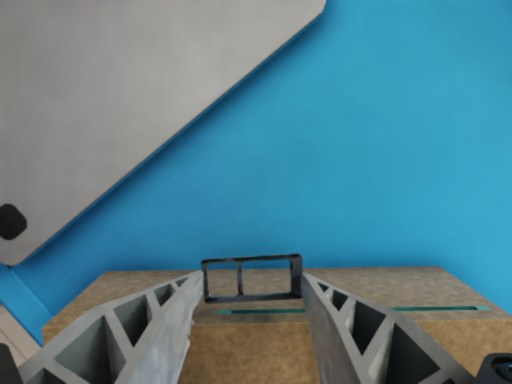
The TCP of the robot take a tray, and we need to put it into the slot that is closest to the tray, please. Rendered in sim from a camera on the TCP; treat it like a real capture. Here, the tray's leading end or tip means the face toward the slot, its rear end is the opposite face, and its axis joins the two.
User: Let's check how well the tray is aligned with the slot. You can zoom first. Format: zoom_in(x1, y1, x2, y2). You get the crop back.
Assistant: zoom_in(100, 74, 410, 384)
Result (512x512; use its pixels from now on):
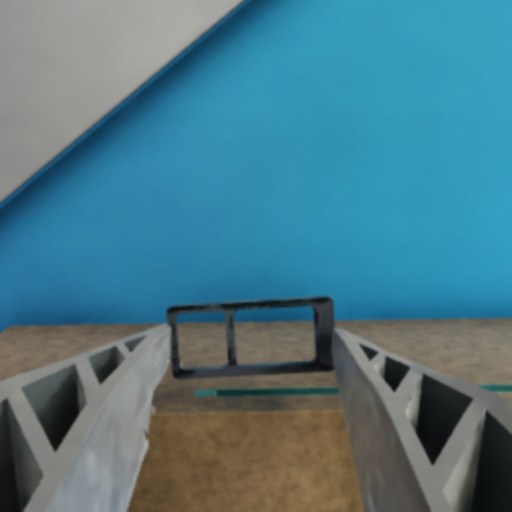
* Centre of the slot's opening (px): (296, 391)
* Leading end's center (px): (254, 374)
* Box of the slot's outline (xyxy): [214, 387, 378, 396]
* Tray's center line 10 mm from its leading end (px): (254, 322)
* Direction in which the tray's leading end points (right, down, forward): [0.01, 0.99, 0.12]
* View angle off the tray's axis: 67°
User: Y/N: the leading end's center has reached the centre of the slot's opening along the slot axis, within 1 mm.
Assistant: No
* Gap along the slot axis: 6.5 mm
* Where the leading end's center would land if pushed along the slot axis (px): (255, 407)
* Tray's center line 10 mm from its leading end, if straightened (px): (253, 322)
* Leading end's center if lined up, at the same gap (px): (296, 360)
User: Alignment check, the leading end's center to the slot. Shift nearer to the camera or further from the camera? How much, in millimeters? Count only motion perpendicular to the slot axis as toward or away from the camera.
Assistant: Further, 6.5 mm
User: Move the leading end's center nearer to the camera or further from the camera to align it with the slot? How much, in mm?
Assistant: Further, 6.5 mm
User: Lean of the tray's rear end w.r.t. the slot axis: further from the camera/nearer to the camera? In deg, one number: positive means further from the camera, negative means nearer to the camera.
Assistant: 1
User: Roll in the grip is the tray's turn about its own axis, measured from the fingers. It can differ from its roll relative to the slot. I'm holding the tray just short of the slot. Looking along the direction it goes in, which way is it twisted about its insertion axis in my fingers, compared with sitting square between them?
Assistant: Counterclockwise
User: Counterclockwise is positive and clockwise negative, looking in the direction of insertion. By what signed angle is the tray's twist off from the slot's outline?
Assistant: +6°
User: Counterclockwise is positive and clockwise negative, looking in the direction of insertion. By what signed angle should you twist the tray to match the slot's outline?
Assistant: -6°
